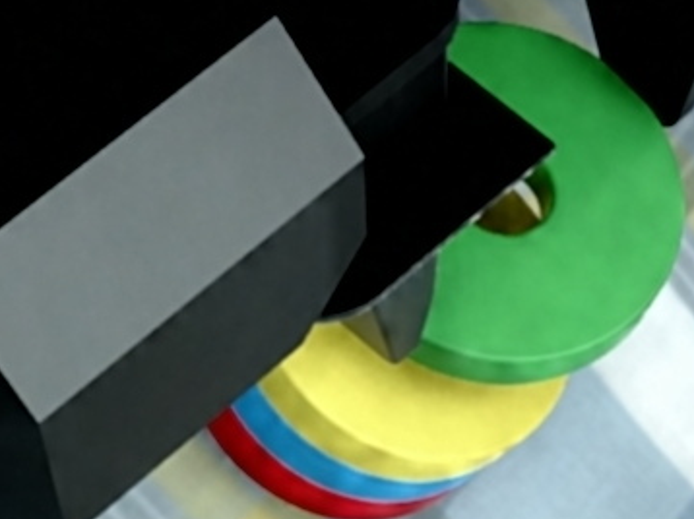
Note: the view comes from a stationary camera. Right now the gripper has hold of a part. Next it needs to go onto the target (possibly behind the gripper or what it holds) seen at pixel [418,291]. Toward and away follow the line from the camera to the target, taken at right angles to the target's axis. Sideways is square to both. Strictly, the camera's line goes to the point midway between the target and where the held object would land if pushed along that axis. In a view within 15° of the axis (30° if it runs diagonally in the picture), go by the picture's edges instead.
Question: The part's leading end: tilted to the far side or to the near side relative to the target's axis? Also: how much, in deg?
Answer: Far side, 11 degrees

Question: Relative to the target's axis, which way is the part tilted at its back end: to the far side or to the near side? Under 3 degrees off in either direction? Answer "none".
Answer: Near side

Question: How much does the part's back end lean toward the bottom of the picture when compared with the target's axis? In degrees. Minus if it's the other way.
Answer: -10

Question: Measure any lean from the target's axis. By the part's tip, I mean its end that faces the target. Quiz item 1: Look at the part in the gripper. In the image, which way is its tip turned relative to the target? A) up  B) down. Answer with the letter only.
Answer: B

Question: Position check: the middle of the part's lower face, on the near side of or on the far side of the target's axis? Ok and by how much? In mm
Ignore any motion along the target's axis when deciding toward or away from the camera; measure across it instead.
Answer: Far side, 7.2 mm

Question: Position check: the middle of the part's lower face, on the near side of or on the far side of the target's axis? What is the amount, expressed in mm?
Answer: Far side, 7.2 mm

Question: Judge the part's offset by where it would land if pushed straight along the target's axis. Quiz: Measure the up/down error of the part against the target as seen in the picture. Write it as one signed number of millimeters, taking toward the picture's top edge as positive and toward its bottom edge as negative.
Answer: +1.0 mm
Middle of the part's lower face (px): x=490, y=215
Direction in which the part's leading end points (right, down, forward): [-0.21, 0.31, 0.93]
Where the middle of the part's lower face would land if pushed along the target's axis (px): x=448, y=253
